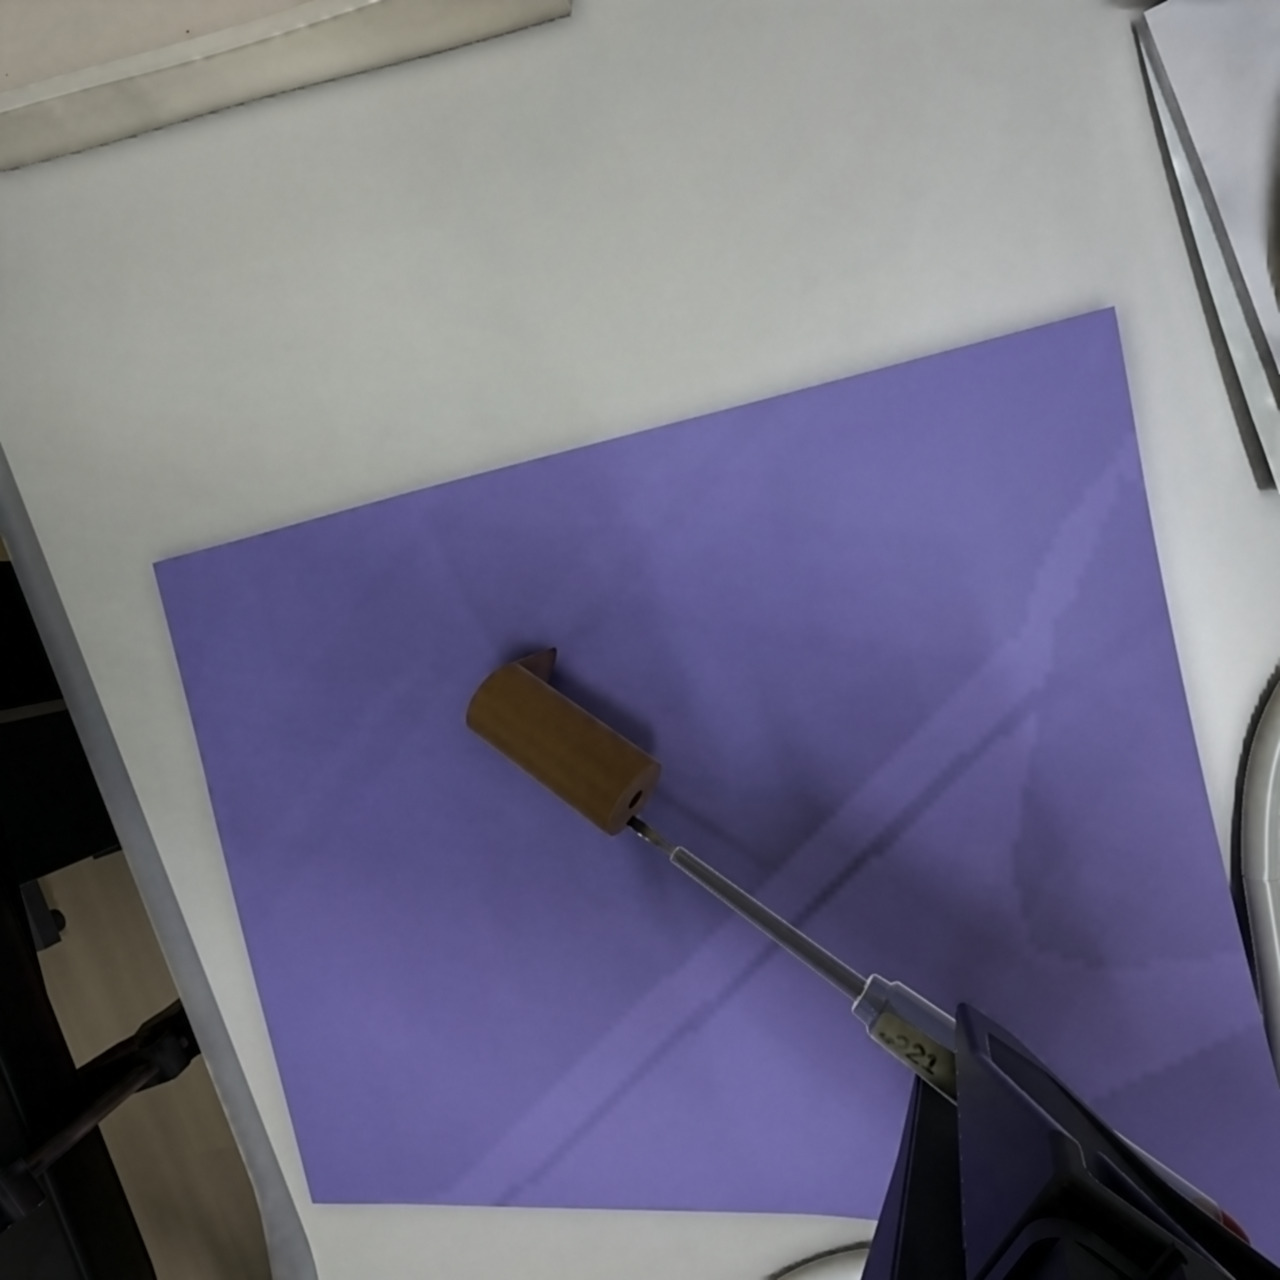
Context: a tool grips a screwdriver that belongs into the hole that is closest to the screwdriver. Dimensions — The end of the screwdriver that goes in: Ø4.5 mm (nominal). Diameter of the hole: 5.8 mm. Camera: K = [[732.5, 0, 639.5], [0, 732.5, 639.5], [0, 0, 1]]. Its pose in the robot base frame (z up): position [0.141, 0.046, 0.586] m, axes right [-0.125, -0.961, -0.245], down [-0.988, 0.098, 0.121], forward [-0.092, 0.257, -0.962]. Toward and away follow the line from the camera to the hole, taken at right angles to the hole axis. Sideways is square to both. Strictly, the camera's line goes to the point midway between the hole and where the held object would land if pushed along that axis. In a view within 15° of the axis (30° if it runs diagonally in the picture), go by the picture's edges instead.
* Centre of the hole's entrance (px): (635, 799)
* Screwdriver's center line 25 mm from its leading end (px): (710, 879)
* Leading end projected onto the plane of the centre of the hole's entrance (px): (624, 815)
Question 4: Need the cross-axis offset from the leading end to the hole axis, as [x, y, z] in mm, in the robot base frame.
[3.3, -2.9, -2.4]
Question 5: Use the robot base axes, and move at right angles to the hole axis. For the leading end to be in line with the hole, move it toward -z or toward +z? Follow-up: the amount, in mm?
-z, 2.4 mm
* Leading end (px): (629, 819)
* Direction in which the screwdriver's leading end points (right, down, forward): [-0.79, -0.49, 0.37]
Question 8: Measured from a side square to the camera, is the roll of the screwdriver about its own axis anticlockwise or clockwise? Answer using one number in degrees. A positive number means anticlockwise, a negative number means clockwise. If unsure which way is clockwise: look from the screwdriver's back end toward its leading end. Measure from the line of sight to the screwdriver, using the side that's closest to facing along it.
-12
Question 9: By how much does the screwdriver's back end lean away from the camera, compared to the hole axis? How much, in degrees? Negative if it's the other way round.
0
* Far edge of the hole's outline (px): (637, 801)
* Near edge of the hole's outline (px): (633, 797)
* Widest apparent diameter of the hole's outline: 23 px
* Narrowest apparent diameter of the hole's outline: 6 px
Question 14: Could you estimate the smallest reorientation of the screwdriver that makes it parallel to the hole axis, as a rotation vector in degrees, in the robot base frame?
[0, 0, 0]
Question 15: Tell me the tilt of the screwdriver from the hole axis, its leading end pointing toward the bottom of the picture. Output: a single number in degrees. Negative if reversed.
0
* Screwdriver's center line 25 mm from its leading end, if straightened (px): (710, 879)
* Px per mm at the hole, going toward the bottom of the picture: 3.9
